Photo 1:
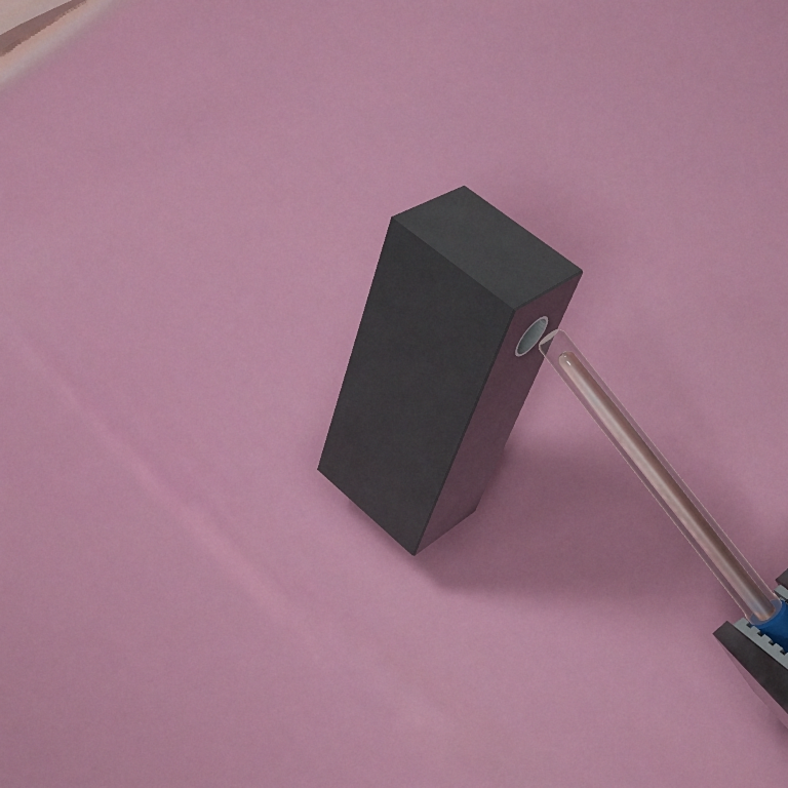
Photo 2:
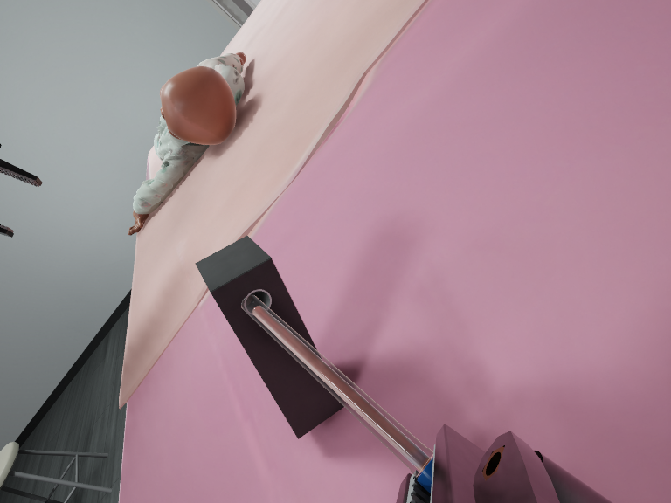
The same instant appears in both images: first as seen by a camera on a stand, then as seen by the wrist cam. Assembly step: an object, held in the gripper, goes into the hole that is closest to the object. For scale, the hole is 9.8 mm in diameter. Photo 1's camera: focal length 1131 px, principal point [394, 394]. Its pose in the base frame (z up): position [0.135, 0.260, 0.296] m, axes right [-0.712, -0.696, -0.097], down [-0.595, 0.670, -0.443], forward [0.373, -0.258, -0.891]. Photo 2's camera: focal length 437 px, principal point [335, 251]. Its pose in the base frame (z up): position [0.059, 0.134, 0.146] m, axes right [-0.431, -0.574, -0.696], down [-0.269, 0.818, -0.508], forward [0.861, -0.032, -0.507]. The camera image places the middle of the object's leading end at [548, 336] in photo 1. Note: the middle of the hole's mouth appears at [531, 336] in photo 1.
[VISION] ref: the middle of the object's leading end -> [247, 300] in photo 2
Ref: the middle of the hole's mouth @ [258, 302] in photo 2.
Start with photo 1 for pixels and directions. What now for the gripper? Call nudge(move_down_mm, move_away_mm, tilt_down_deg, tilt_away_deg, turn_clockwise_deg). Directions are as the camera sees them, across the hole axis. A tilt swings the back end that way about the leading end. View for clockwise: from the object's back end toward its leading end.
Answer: nudge(2.2, 6.4, -14, -30, 0)
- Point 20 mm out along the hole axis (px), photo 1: [600, 388]
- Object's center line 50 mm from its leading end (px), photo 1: [682, 505]
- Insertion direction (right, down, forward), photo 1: [-0.71, -0.60, 0.37]
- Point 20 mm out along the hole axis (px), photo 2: [273, 323]
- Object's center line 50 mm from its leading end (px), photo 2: [343, 389]
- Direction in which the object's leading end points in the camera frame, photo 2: [-0.72, -0.53, 0.45]
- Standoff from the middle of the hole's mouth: 5.3 mm
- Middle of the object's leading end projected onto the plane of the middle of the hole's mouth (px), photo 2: [243, 295]
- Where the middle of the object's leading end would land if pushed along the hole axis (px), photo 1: [530, 323]
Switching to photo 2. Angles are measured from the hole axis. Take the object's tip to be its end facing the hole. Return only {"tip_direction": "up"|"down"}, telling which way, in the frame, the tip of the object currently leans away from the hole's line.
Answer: {"tip_direction": "up"}
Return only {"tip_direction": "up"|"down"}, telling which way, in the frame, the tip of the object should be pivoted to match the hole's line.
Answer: {"tip_direction": "down"}
